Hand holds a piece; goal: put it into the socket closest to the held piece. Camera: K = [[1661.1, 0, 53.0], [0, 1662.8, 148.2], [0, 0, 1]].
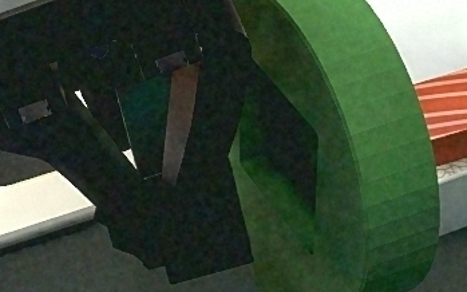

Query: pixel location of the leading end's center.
[225, 159]
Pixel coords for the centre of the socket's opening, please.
[276, 150]
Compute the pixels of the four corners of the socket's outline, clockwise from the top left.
[240, 44], [318, 134], [313, 257], [239, 164]
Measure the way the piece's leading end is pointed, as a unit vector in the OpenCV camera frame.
[0.96, -0.27, -0.06]
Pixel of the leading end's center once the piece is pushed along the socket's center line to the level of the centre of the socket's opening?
[269, 144]
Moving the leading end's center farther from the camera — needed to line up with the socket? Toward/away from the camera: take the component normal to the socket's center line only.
No
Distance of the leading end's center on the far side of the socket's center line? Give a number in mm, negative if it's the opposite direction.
3
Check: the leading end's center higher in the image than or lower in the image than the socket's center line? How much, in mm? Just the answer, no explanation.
Higher, 2 mm
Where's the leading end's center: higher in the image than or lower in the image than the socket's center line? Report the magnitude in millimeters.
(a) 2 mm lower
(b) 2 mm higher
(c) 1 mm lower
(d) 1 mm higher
b
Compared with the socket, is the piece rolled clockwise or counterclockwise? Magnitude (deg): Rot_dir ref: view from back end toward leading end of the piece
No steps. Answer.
0°
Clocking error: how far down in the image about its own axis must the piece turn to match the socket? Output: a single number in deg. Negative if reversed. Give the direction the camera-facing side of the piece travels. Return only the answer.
0
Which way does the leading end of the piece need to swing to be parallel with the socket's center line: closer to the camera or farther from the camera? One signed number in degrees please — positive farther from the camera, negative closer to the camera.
18
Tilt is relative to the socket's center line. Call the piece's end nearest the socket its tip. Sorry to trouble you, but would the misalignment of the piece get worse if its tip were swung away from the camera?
No
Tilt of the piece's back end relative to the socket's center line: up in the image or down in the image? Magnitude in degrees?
Up, 3°
